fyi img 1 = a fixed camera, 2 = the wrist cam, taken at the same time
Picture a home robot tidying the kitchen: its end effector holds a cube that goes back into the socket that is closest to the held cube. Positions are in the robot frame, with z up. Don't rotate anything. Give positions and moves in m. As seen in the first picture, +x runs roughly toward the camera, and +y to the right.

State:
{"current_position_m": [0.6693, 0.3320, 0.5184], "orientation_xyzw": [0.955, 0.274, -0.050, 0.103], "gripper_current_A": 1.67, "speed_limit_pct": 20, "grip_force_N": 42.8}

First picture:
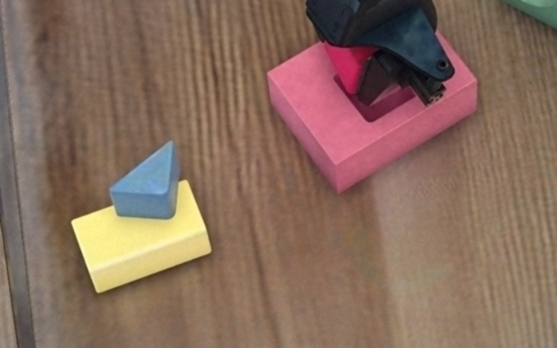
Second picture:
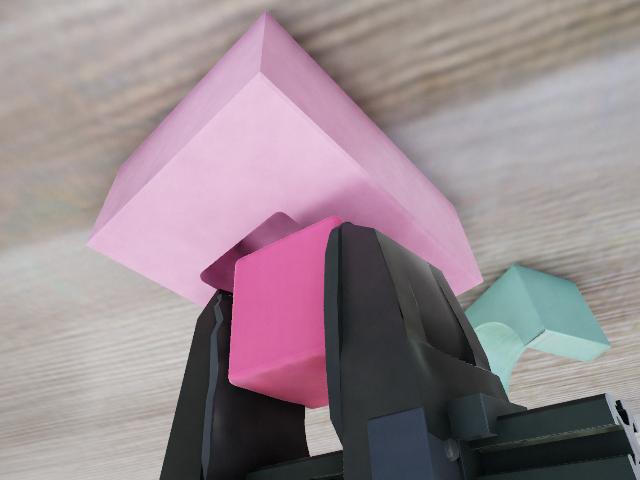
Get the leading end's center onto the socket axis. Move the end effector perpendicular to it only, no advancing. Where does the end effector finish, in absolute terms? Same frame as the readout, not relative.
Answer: [0.6803, 0.3386, 0.5184]
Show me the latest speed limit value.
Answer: 20%
